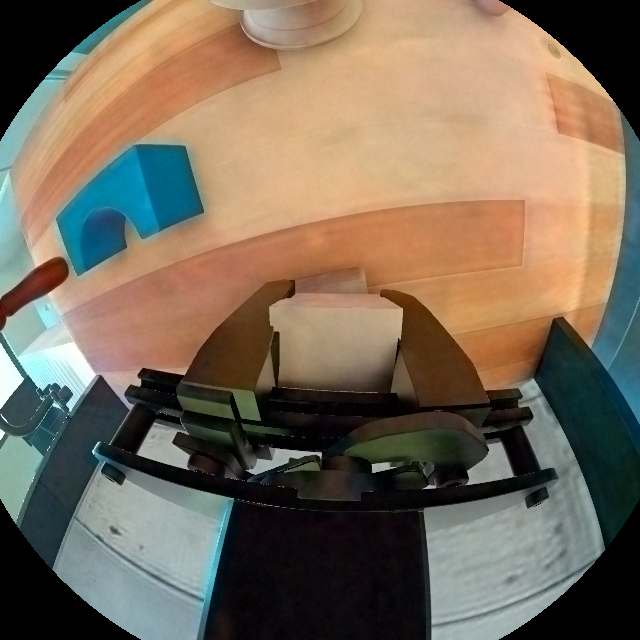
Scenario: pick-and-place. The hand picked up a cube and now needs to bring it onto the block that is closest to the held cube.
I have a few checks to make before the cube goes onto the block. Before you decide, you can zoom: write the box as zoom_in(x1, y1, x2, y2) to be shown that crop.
zoom_in(170, 190, 420, 440)
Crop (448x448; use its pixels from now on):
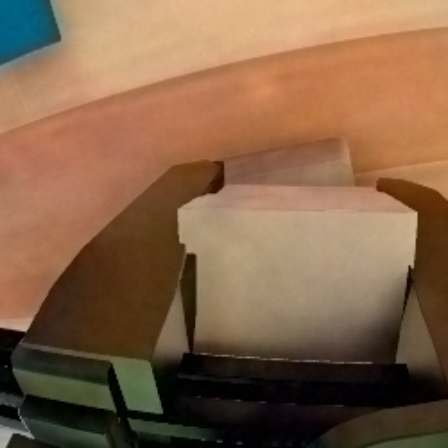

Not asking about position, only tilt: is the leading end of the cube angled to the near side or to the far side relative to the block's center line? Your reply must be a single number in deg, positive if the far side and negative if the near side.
21.0

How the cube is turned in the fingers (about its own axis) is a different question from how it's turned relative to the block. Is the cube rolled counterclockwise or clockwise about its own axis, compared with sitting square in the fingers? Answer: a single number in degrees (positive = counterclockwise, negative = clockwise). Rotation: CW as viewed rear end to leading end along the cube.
2.0

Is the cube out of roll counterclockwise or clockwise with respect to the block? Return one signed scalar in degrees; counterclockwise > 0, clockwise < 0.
-12.3

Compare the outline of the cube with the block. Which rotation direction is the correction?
Counterclockwise
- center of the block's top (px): [287, 239]
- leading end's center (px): [295, 261]
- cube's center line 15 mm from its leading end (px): [295, 287]
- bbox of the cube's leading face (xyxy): [217, 184, 377, 332]
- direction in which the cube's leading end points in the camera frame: [0.06, -0.20, 0.98]
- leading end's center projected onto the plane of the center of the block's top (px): [297, 240]
